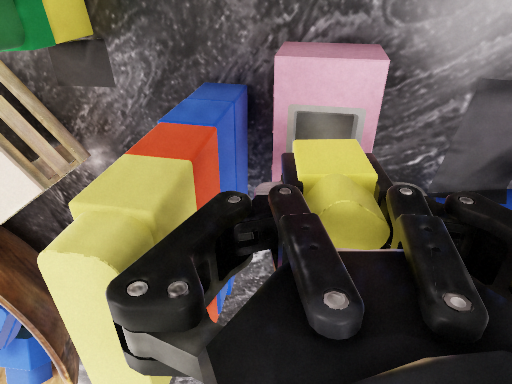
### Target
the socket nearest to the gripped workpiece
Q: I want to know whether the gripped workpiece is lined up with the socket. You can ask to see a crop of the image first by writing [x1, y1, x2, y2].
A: [260, 70, 460, 270]
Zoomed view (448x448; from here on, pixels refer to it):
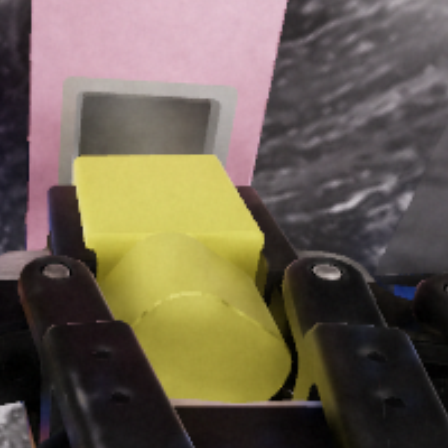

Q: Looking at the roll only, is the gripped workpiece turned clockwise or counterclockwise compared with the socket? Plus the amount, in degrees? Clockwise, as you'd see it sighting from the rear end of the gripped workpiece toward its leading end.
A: 2° counterclockwise

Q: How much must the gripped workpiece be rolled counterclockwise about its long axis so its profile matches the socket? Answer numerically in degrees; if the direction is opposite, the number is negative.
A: -2

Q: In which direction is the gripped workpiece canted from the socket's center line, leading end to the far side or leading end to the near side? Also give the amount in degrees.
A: 2° to the far side

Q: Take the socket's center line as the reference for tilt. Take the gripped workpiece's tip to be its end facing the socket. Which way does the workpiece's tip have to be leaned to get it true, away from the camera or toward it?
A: Toward

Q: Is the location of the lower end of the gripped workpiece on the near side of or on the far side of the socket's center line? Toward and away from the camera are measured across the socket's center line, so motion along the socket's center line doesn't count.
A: Far side

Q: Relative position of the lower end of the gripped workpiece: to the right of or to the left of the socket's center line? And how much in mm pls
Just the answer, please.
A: 1 mm right

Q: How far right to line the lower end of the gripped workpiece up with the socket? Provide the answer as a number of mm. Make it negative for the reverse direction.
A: -1

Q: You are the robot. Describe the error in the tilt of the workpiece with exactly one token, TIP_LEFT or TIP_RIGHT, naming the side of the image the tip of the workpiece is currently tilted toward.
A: TIP_LEFT

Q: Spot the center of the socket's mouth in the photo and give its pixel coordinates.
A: [140, 160]

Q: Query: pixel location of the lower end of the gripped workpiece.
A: [140, 219]

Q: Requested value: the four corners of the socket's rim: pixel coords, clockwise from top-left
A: [76, 90], [222, 99], [200, 226], [69, 215]

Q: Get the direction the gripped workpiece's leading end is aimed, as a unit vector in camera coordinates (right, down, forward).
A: [0.03, -0.50, 0.86]

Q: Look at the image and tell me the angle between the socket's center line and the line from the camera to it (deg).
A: 24

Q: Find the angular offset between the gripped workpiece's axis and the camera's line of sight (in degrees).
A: 28

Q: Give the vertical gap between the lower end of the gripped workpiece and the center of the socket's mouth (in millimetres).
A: 30

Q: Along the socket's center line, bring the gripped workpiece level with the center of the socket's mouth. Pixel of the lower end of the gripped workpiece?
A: [143, 166]

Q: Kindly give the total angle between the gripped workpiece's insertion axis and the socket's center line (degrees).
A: 9
